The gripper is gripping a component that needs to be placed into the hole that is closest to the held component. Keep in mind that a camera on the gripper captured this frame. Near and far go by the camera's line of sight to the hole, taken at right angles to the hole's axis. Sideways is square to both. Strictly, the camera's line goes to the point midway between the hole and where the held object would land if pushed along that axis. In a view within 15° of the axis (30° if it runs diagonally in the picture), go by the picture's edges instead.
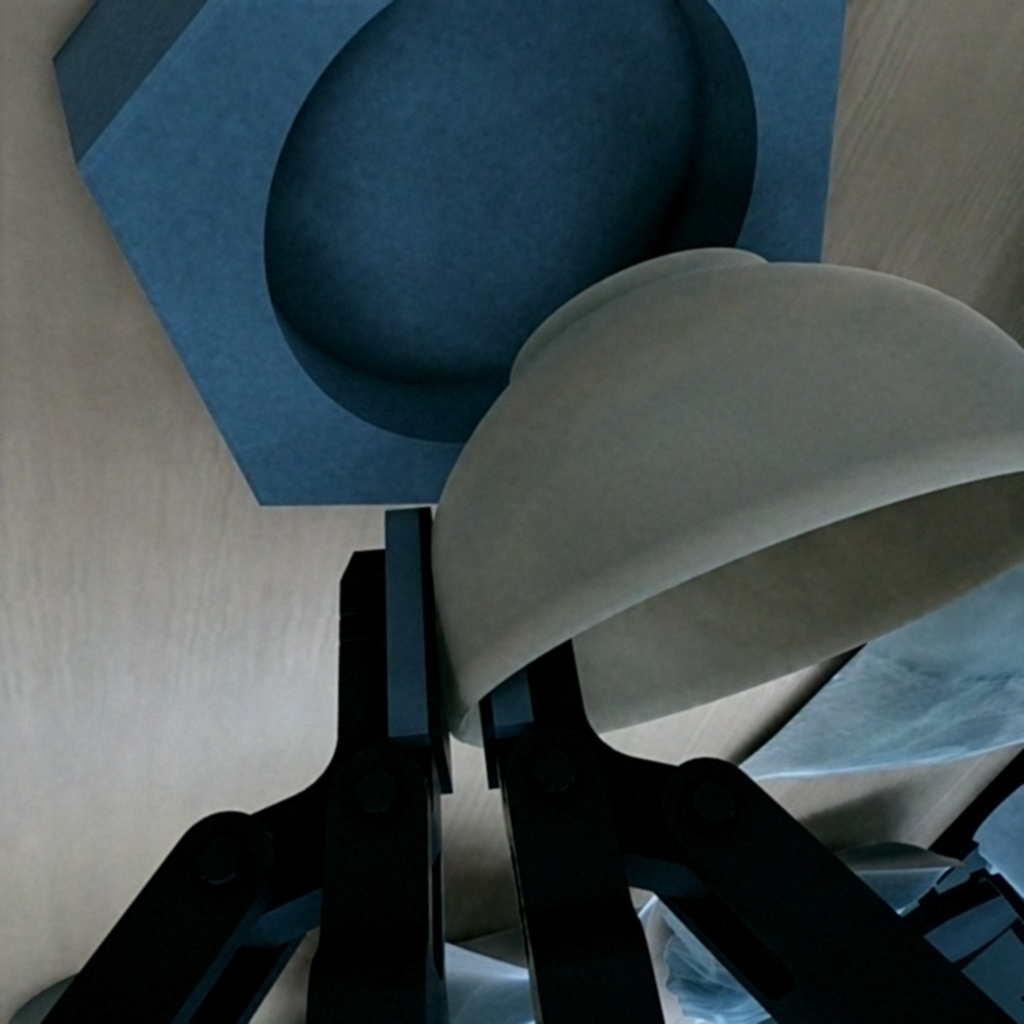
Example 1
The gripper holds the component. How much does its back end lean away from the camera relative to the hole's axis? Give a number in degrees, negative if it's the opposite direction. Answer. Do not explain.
+15
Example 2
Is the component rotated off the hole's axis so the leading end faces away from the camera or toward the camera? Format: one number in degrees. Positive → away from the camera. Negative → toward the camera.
-15
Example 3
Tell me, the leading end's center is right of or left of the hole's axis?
right
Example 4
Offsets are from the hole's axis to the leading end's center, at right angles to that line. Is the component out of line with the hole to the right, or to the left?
right
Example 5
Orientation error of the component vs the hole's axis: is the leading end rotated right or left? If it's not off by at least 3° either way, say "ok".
right
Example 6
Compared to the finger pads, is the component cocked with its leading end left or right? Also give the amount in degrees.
left, 12°
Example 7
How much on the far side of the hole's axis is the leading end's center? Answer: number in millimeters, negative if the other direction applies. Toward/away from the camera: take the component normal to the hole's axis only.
+26.5
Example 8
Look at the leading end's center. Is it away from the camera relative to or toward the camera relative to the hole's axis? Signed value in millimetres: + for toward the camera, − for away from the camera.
-26.5
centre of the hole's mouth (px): [528, 235]
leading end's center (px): [644, 345]
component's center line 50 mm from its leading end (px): [763, 614]
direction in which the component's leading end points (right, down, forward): [-0.31, -0.88, 0.37]
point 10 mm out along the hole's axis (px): [554, 267]
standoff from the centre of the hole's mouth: 9.0 mm
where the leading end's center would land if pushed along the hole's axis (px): [620, 317]
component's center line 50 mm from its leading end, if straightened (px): [817, 546]
